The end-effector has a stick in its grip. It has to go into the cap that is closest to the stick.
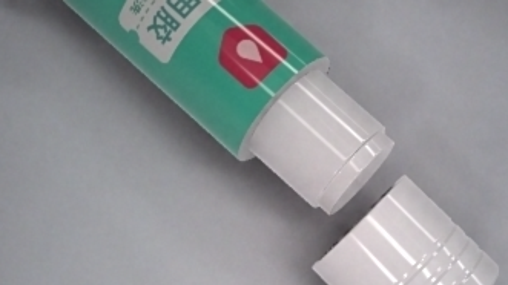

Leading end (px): (362,179)
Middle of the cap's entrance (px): (358,221)
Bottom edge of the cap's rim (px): (319,259)
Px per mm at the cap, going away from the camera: 0.2
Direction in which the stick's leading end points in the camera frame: [0.74, 0.67, -0.11]
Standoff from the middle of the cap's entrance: 4.9 mm
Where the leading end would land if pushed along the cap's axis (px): (381,198)

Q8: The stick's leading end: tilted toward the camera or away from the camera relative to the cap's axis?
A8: Toward

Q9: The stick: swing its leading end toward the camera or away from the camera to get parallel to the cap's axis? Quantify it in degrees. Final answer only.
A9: 6° away

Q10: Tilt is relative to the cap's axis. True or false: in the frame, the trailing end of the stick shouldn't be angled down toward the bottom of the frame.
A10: True

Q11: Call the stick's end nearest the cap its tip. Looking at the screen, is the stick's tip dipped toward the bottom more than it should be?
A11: No

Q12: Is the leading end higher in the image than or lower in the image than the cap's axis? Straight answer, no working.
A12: Higher

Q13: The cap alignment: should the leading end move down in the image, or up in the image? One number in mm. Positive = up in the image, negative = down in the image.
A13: -6.1
